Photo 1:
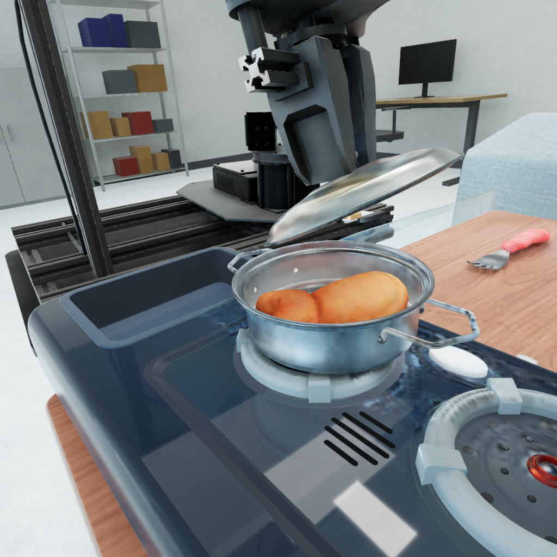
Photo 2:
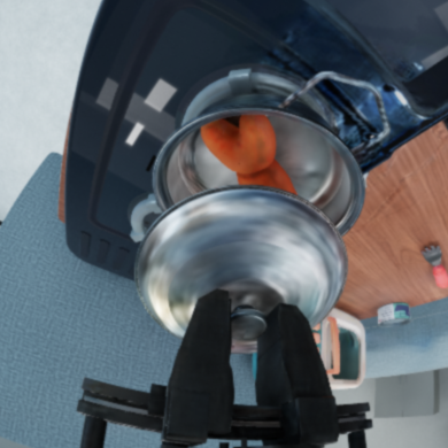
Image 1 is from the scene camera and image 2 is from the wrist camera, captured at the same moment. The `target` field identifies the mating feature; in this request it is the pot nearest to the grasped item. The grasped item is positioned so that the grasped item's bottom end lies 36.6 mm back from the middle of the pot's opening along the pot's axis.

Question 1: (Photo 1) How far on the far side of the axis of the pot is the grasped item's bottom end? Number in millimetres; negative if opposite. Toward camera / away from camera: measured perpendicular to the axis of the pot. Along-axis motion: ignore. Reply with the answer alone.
-3.3
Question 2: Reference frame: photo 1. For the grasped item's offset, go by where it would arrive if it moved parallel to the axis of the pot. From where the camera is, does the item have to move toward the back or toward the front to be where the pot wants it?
back
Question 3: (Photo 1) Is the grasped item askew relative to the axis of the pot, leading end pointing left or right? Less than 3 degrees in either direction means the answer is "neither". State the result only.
Right
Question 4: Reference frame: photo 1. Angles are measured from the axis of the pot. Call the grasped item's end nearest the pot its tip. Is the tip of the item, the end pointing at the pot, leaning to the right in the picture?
Yes
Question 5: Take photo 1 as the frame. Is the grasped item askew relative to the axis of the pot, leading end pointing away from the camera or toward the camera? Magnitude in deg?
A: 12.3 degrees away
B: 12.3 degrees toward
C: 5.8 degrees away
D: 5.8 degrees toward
B
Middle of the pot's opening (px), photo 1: [329, 274]
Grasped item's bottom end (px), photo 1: [358, 205]
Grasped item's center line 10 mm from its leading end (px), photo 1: [349, 185]
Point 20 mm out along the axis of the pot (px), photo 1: [329, 237]
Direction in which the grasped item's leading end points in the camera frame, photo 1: [0.42, 0.90, 0.14]
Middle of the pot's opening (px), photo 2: [256, 204]
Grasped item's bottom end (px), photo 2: [243, 287]
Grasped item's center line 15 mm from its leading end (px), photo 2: [245, 312]
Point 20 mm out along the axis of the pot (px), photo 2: [252, 239]
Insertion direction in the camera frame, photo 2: [0.12, -0.87, 0.47]
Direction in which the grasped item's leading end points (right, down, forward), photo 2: [-0.05, -0.60, 0.80]
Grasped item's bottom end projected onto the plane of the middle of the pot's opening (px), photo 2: [251, 221]
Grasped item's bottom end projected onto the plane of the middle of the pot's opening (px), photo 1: [356, 277]
